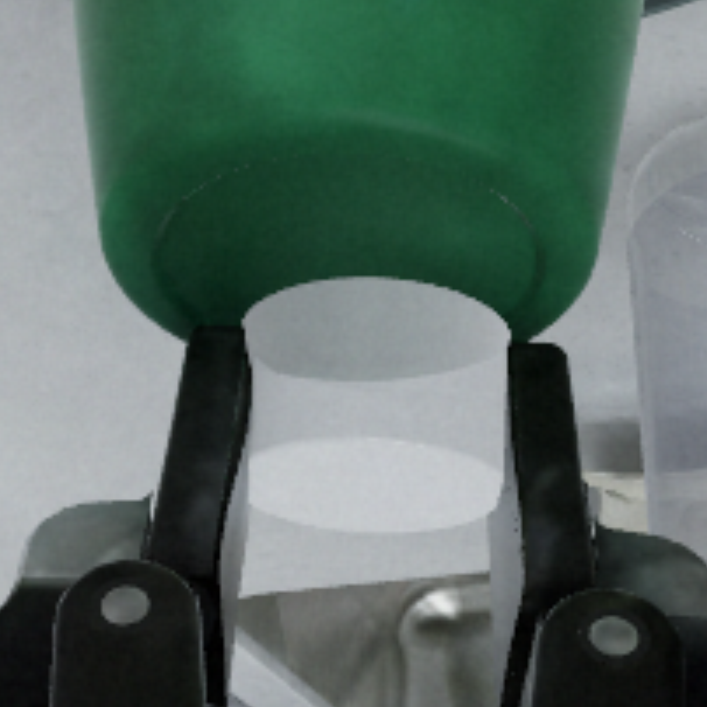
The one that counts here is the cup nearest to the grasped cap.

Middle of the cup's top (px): x=348, y=264
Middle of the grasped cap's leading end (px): x=375, y=339
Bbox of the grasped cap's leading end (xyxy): [241, 277, 510, 391]
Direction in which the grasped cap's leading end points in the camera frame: [0.05, -0.92, 0.39]
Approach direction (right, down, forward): [0.03, -0.88, 0.48]
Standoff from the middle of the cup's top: 2 mm
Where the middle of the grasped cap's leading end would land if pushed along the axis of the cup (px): x=375, y=325

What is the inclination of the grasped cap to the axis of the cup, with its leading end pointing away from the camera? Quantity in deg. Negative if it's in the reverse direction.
-5

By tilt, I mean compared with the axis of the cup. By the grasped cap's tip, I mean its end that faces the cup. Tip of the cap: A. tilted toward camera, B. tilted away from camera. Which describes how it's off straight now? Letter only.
A

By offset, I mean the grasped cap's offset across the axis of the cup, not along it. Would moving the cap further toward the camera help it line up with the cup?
Yes

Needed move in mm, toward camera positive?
12 mm

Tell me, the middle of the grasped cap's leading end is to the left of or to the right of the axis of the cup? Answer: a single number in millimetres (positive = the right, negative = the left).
3

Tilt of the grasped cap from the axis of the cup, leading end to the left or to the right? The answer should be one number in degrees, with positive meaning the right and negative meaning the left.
1
